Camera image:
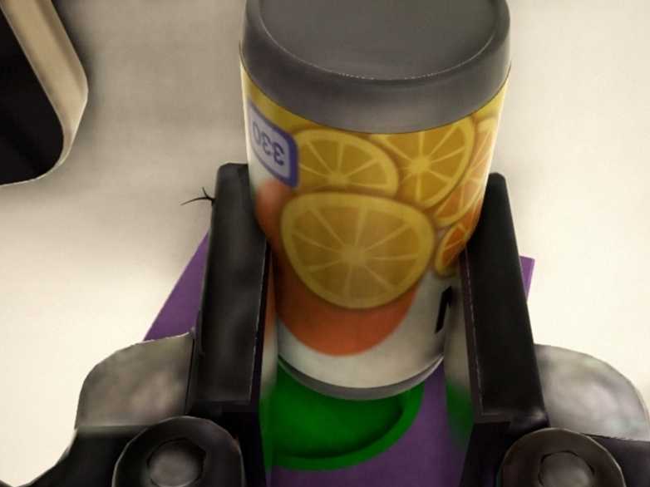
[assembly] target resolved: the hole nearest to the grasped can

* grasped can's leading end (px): (358, 322)
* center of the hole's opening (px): (314, 376)
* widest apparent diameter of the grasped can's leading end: 188 px
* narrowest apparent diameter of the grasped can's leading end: 148 px
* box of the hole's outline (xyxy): [216, 305, 410, 458]
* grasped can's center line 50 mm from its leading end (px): (379, 11)
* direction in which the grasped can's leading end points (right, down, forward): [-0.05, 0.62, 0.78]
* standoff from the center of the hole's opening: 8 mm
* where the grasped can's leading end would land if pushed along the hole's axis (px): (354, 359)
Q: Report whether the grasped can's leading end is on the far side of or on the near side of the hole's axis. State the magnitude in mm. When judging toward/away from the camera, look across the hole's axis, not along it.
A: far side, 4 mm
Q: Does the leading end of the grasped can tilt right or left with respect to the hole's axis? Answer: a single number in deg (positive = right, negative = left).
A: 1
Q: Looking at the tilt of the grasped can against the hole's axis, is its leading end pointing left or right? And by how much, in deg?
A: right, 1°
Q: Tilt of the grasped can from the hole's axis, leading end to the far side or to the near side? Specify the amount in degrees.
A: far side, 4°
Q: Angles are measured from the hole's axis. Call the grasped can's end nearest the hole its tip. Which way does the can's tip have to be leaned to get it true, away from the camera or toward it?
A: Toward
